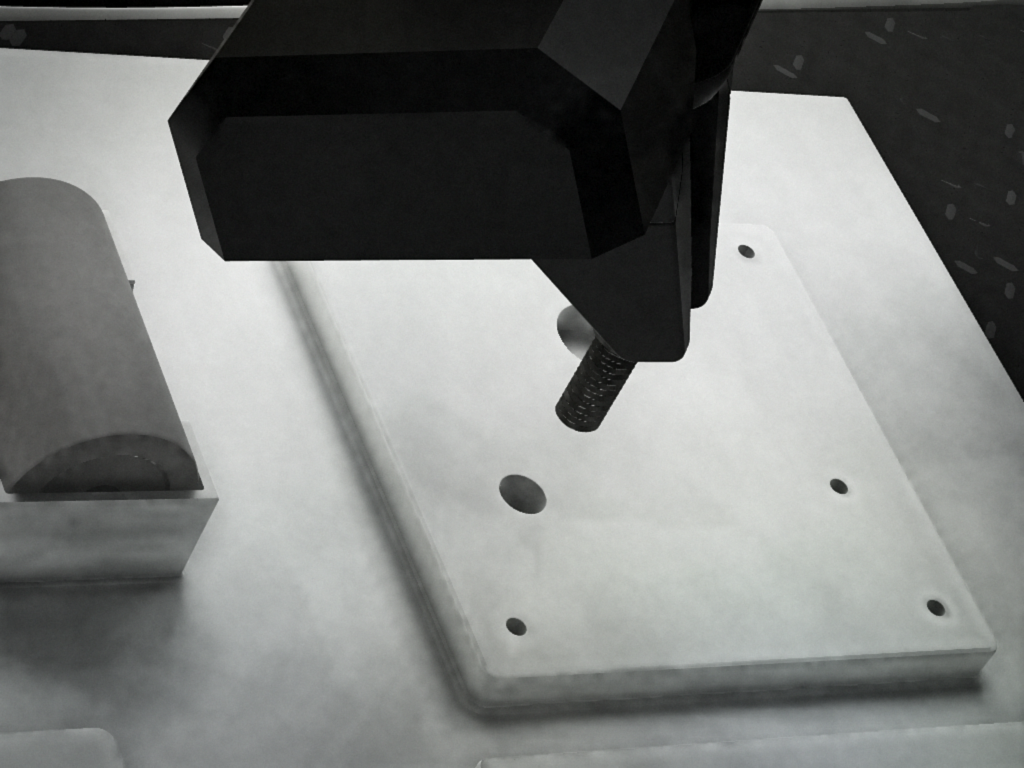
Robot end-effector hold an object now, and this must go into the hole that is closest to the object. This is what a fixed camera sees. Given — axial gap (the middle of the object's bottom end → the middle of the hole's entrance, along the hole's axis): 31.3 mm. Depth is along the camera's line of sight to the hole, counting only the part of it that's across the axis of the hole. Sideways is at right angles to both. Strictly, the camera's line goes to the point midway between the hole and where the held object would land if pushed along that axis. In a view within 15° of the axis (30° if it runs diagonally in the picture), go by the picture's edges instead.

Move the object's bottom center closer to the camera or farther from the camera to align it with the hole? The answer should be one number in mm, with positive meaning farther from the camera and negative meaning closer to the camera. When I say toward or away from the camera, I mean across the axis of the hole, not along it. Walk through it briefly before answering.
Bottom at [577, 416], hole at [523, 493]
Gap along the axis ≈ 31.3 mm
Pushed straight in, it lands at [505, 534]
Its miss has a component of 44.1 px closer to the camera
Scale that way ≈ 3.79 px/mm
Offset = 44.1 / 3.79 = 11.6 mm
Final answer: 11.6
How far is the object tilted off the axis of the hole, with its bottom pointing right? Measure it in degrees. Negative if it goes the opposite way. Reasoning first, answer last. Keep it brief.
Bottom at [577, 416]
10 mm back along its center line: [600, 376]
If it were straight, that would be at [601, 376]
The difference has a component of 0.6 px left
At about 6.04 px/mm, that's 0.6 / 6.04 = 0.1 mm
Its back end leans asin(0.1 / 10) = 1° that way, so its bottom points right
Final answer: 1
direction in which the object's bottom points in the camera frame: [-0.38, 0.67, 0.64]
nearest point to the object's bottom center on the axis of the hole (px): [594, 375]
